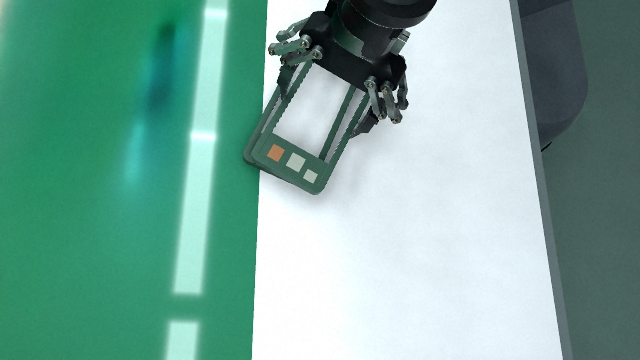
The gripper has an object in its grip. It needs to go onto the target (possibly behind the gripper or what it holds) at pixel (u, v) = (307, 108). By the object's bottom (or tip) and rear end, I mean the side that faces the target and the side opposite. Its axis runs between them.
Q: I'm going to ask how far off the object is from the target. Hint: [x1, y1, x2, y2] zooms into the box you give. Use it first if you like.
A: [100, 0, 430, 330]
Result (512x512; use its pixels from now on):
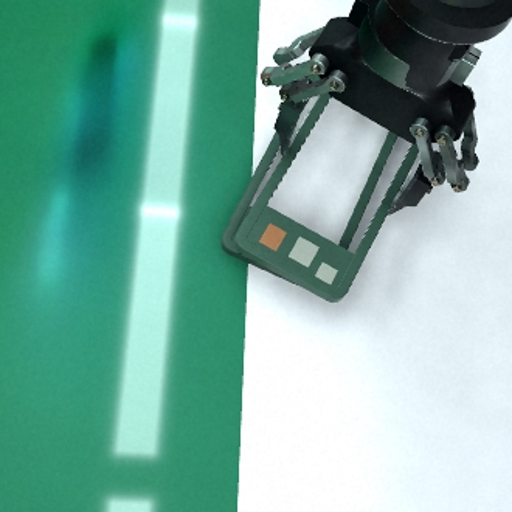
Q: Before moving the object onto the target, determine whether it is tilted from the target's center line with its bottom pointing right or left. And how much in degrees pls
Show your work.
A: Bottom at (339, 177)
10 mm back along its center line: (343, 170)
If it were straight, that would be at (342, 170)
The difference has a component of 0.9 px right
At about 1.55 px/mm, that's 0.9 / 1.55 = 0.6 mm
Its rear end leans asin(0.6 / 10) = 3° that way, so its bottom points left
So: 3° left
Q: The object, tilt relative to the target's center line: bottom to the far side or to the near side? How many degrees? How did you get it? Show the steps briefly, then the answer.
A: If it were straight, the object would be seen about 31° from end-on
It's seen about 33° from end-on
Its rear end leans 33 - 31 = 2° to the far side, so its bottom points to the near side
So: 2° to the near side
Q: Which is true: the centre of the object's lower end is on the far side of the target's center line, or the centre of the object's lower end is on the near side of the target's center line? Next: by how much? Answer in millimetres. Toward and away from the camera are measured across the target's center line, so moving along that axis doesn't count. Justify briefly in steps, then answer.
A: Bottom at (339, 177), target at (321, 167)
Gap along the axis ≈ 11.8 mm
Pushed straight on, it lands at (336, 186)
Its miss has a component of 11.9 px to the near side
Scale that way ≈ 1.29 px/mm
Offset = 11.9 / 1.29 = 9.2 mm
So: 9.2 mm to the near side
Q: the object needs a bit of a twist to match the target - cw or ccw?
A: ccw
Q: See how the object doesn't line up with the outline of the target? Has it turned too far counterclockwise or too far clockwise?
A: clockwise
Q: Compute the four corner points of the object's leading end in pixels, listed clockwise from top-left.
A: (340, 63), (436, 117), (339, 307), (228, 246)
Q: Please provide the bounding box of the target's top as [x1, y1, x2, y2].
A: [216, 54, 414, 294]
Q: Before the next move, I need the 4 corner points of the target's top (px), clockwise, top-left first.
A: (315, 54), (414, 100), (328, 294), (216, 244)
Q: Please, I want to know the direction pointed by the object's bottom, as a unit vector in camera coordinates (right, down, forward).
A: [-0.26, 0.37, 0.89]
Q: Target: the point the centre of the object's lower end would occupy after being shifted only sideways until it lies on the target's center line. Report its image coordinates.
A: (324, 159)
